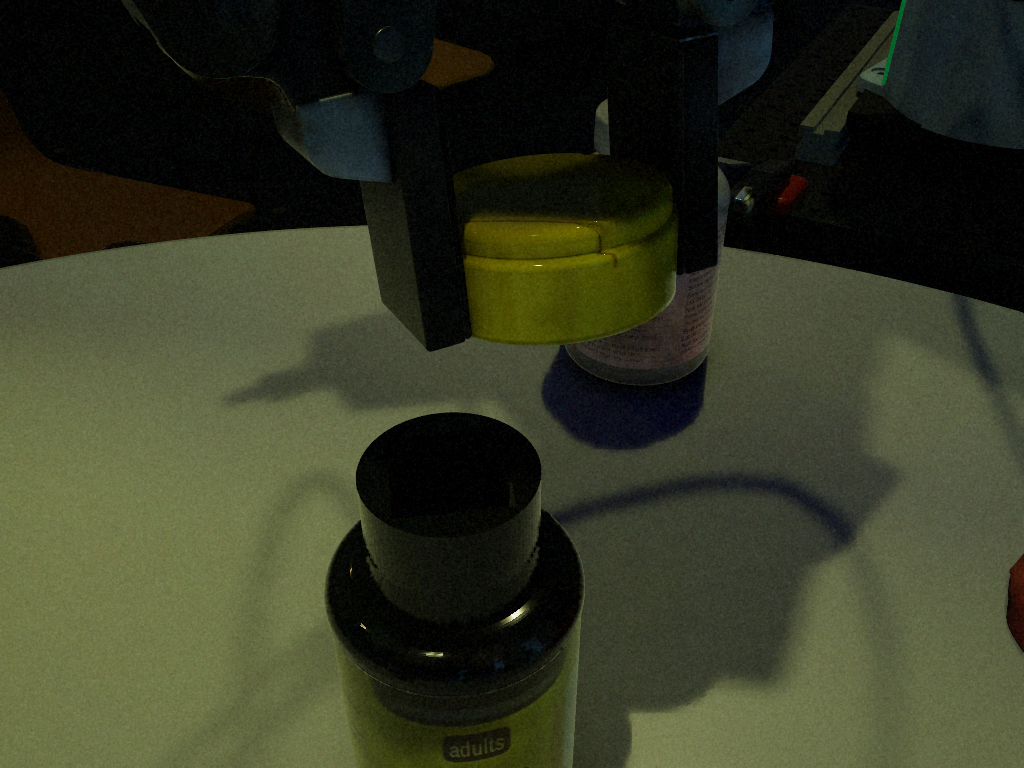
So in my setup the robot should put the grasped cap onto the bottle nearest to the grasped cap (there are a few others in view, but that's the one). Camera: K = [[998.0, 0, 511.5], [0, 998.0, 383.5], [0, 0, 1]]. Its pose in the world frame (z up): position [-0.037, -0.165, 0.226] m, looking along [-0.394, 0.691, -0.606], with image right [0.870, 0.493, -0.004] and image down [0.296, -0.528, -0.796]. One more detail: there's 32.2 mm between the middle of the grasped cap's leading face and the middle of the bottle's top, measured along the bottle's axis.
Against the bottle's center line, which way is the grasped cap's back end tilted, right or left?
Left

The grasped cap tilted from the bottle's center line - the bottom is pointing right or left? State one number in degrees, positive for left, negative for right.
-4

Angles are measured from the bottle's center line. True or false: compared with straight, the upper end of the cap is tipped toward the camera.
False

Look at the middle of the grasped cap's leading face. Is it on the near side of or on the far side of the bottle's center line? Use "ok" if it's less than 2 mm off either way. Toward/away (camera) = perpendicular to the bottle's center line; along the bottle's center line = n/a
Far side

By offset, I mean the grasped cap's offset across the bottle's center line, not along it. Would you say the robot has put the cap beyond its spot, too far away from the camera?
Yes

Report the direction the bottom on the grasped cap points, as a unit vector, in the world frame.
[0.14, -0.09, -0.99]

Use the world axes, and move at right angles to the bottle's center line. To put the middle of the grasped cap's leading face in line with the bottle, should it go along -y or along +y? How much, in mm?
15.5 mm -y

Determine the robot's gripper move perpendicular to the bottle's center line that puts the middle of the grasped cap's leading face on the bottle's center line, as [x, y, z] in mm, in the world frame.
[-11.6, -15.5, 0.0]

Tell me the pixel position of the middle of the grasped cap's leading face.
[551, 290]

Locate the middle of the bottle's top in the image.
[448, 470]

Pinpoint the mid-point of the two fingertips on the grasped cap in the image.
[549, 292]

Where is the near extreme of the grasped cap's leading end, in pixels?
[557, 345]

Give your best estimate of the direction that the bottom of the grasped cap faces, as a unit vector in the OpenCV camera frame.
[0.08, 0.87, 0.48]

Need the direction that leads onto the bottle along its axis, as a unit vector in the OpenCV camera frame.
[0.00, 0.80, 0.61]

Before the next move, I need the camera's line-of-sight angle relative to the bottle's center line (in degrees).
48

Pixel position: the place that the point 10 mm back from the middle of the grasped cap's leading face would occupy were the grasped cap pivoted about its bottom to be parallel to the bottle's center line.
[553, 235]

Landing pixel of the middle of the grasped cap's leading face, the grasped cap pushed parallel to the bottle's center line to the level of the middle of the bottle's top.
[548, 441]
